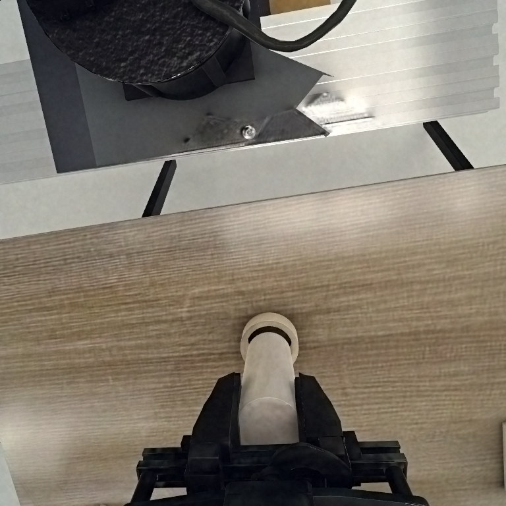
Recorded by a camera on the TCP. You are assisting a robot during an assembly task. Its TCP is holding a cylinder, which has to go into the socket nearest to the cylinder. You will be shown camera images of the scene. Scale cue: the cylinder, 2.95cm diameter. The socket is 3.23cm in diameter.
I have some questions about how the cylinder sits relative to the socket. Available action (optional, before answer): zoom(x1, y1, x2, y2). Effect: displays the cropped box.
zoom(150, 266, 390, 506)
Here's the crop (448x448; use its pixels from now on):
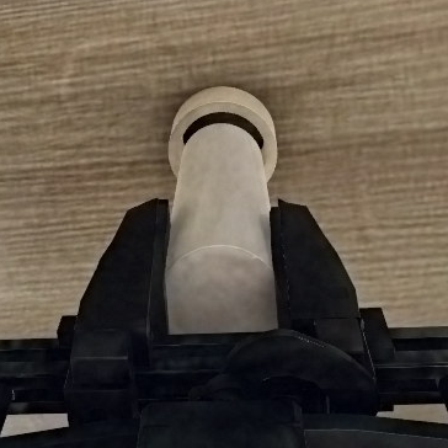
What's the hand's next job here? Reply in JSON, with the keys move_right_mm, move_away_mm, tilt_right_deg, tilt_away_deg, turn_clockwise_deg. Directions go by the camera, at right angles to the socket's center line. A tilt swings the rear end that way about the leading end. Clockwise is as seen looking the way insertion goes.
{"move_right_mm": 0.1, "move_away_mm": 0.2, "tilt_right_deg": -1, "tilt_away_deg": 7, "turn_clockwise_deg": 0}
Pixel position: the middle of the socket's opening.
(222, 153)
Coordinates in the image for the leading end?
(221, 162)
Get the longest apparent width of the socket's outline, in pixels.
87
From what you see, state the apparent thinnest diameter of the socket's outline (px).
80
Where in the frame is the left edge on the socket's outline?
(179, 150)
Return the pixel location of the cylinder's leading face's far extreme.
(220, 201)
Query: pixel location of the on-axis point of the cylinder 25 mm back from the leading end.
(221, 190)
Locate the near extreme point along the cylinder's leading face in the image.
(223, 122)
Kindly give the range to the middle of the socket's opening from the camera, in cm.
26.1 cm
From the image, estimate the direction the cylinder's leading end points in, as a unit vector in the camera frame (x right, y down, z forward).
[0.05, -0.08, 1.00]
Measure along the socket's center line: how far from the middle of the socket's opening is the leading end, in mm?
8 mm
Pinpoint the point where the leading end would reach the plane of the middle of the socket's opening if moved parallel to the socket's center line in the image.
(222, 152)
